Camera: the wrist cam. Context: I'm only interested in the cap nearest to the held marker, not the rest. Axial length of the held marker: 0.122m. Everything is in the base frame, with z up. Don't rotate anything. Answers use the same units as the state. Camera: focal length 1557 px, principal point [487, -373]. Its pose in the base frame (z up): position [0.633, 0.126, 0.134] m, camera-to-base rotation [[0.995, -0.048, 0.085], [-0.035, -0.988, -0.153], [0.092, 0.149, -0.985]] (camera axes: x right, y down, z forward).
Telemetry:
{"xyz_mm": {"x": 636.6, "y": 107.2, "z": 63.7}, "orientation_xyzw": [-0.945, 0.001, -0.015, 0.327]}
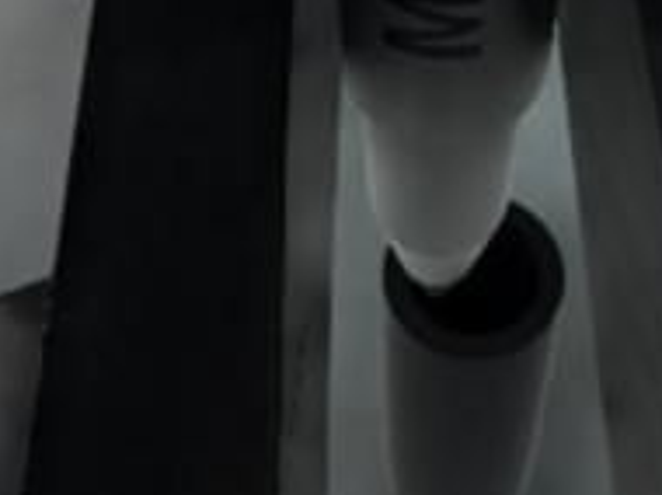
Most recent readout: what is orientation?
[-0.945, 0.001, -0.015, 0.327]
